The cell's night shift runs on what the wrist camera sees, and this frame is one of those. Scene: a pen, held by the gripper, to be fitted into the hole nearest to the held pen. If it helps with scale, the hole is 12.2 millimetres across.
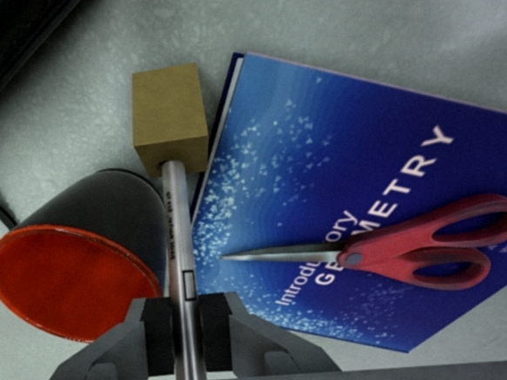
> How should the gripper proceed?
Shift the pen 2.4 mm to the left and 5.5 mm away from the viewer. Then slide it straight in.
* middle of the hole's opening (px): (168, 166)
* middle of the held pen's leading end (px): (173, 164)
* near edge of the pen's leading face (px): (172, 159)
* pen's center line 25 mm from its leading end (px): (177, 214)
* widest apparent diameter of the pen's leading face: 22 px
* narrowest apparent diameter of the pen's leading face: 11 px
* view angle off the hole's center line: 60°
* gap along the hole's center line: 2.5 mm
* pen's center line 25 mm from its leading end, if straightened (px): (177, 214)
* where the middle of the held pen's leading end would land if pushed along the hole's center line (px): (172, 160)
